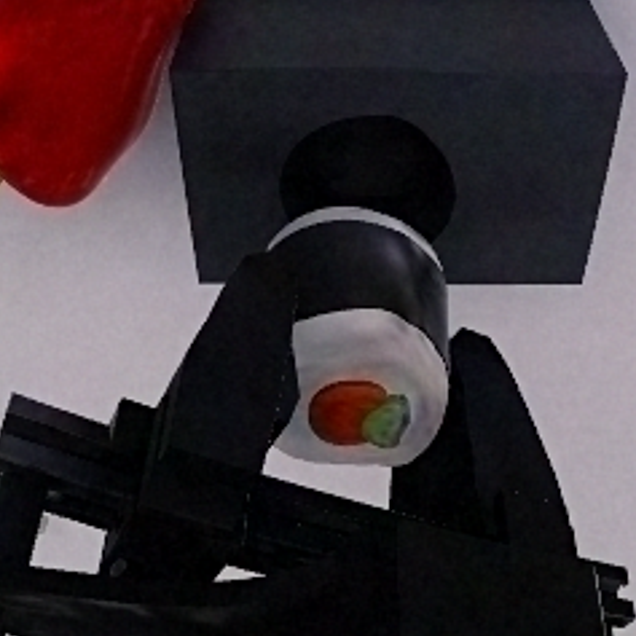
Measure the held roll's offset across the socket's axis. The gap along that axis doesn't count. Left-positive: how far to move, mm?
-3.5 mm
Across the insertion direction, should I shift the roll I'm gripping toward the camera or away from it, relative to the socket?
I should shift it away from the camera.
